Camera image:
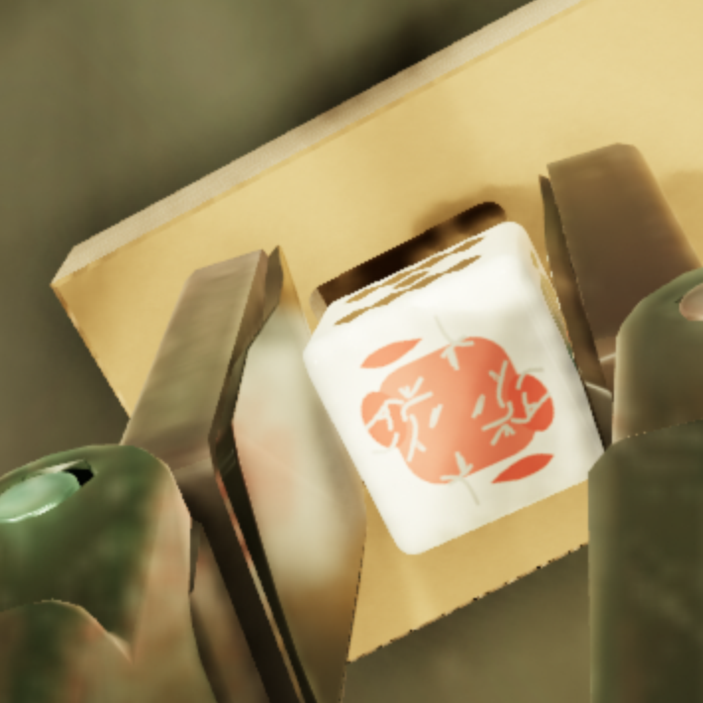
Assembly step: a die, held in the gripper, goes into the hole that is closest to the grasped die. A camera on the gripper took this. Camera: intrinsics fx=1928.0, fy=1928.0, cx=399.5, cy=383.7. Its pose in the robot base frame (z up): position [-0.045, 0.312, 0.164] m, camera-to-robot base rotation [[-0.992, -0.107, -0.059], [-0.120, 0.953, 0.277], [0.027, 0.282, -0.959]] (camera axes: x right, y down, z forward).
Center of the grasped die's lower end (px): (467, 357)
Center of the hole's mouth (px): (449, 337)
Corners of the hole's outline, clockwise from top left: (303, 294), (495, 193), (592, 380), (405, 475)
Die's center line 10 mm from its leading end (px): (463, 389)
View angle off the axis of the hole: 15 deg
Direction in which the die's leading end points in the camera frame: [0.06, -0.23, 0.97]
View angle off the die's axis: 13 deg
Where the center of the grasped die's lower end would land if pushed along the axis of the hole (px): (455, 307)
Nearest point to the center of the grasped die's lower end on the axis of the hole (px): (459, 390)
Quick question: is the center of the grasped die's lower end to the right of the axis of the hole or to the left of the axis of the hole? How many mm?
0.5 mm right
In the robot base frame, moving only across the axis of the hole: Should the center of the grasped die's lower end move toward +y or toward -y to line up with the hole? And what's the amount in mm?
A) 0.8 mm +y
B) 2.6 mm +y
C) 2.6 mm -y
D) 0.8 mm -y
B
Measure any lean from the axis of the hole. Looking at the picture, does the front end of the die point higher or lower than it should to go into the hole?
lower
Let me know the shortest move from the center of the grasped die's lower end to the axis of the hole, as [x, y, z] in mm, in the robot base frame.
[0.2, 2.6, 0.0]
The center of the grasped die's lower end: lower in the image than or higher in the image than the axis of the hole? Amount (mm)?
2.5 mm higher
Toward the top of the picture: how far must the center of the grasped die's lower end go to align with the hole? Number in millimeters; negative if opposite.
-2.5
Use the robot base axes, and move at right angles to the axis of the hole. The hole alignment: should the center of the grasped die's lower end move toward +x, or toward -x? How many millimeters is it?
0.2 mm +x
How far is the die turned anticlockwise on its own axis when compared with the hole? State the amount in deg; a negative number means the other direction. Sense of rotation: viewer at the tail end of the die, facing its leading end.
-1
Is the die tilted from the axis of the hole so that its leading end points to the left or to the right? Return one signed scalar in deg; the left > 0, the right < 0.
-5
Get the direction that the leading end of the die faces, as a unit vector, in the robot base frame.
[-0.09, 0.04, -1.00]
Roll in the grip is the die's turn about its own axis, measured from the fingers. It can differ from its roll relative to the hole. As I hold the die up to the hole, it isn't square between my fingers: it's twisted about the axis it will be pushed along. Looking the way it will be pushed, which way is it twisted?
Counterclockwise
